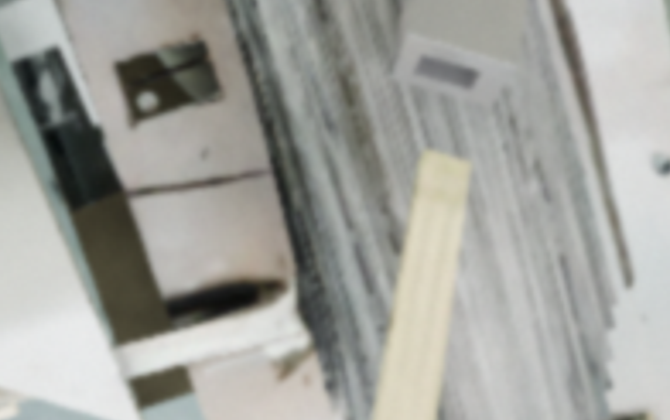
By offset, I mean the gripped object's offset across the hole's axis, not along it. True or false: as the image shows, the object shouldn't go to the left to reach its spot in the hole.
False
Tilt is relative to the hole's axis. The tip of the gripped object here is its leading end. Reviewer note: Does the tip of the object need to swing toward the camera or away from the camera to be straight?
The tip needs to swing 12.0° toward the camera.
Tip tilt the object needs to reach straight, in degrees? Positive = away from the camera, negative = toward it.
-12.0°
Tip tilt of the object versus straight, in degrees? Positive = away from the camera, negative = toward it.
+12.0°
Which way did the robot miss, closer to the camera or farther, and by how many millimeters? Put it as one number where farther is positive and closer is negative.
+5 mm
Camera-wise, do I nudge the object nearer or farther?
nearer
